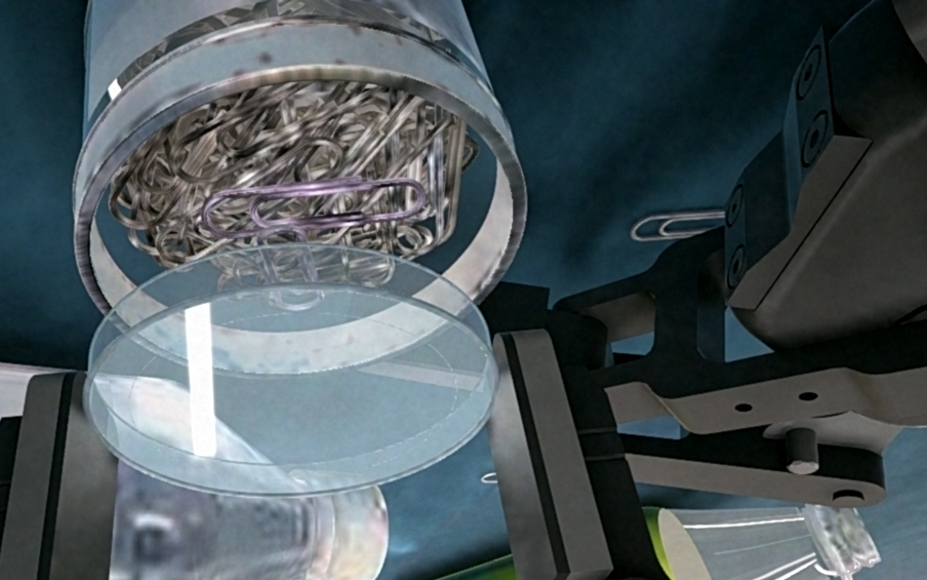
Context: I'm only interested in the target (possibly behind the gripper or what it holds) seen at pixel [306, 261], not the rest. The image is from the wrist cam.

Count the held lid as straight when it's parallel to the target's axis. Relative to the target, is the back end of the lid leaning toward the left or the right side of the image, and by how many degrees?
Toward the left side, 3 degrees
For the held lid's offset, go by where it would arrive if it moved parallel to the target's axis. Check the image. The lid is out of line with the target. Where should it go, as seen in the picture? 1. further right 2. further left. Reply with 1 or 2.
1
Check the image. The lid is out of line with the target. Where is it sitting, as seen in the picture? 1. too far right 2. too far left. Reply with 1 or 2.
2
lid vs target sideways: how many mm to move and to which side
4 mm, right
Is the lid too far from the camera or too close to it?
Too far from the camera, by 24 mm.
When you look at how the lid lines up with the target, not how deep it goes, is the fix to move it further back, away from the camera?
No
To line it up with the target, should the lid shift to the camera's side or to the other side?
the camera's side
